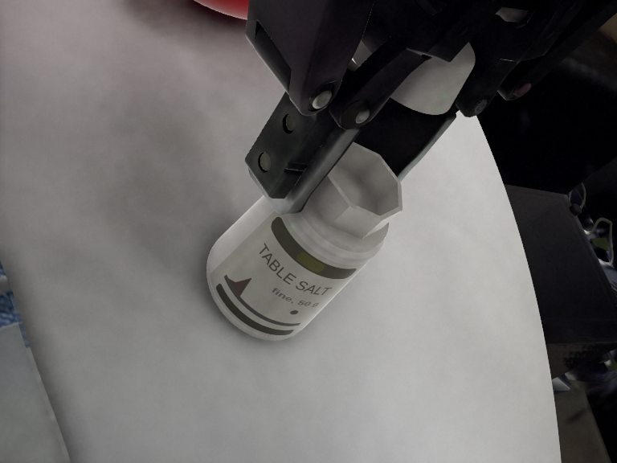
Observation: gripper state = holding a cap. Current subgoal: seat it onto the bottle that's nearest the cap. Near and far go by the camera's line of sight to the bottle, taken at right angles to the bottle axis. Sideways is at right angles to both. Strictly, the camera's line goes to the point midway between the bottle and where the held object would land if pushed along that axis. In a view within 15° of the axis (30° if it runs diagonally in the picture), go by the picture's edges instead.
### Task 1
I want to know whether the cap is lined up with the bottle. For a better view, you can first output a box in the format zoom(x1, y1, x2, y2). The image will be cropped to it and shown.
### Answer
zoom(220, 0, 550, 330)
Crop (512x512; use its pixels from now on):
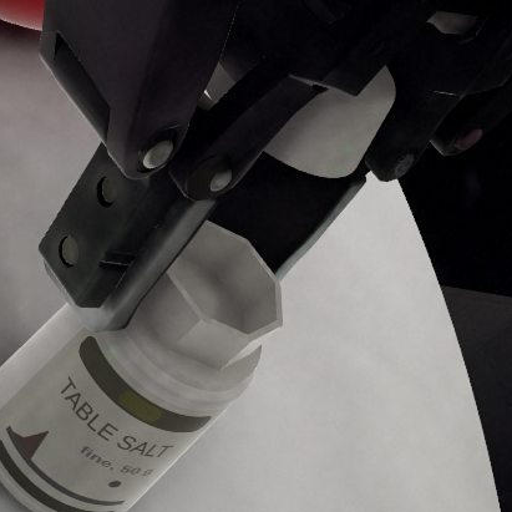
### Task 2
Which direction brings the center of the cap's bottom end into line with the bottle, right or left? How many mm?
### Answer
right, 13.5 mm
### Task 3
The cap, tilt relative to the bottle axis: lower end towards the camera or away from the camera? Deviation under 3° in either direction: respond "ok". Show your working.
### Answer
If it were straight, the cap would be seen about 62° from end-on
It's seen about 66° from end-on
Its tail end leans 66 - 62 = 4° away from the camera, so its lower end points towards the camera
Answer: towards
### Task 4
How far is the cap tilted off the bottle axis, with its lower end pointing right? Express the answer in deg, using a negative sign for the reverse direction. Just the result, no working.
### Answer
6
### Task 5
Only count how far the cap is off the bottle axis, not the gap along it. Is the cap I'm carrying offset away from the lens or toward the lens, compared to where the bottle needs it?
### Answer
It's offset away from the lens.
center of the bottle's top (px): [225, 277]
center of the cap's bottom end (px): [280, 108]
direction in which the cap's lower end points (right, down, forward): [-0.46, 0.62, 0.64]
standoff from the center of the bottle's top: 28.3 mm
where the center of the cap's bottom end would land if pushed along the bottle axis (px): [190, 210]
